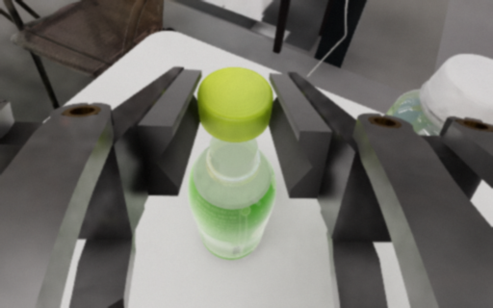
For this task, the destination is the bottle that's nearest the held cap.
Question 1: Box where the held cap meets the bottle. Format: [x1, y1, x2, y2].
[160, 50, 320, 210]
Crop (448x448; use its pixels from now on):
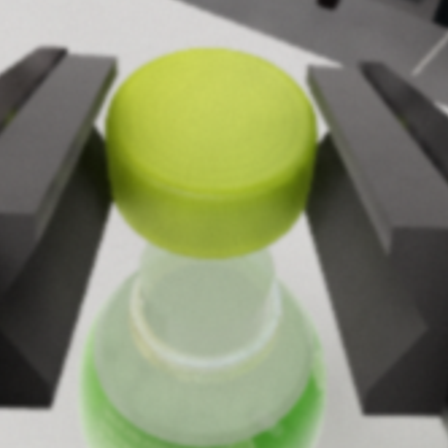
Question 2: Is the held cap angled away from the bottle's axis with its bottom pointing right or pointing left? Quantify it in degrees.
0 degrees
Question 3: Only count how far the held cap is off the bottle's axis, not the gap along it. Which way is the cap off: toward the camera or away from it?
Toward the camera, 3 mm.
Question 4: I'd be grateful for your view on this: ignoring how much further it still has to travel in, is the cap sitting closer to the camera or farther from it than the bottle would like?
closer
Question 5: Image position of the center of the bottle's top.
(207, 268)
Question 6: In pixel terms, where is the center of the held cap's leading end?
(210, 176)
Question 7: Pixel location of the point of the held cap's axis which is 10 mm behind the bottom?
(212, 130)
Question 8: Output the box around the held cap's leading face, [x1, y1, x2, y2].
[110, 105, 310, 259]
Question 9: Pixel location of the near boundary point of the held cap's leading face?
(208, 259)
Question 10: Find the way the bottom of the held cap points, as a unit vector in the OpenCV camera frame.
[-0.06, 0.52, 0.85]
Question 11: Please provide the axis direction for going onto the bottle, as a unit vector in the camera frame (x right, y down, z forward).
[-0.06, 0.52, 0.85]
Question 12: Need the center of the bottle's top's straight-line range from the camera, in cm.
14.2 cm
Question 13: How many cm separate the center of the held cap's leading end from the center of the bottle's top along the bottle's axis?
3.0 cm
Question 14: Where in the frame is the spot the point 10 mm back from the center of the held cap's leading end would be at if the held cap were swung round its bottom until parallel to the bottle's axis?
(212, 130)
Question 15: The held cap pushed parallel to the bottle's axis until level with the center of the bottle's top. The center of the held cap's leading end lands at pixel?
(207, 281)
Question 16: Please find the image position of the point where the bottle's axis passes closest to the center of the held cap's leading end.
(210, 162)
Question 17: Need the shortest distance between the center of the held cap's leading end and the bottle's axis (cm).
0.3
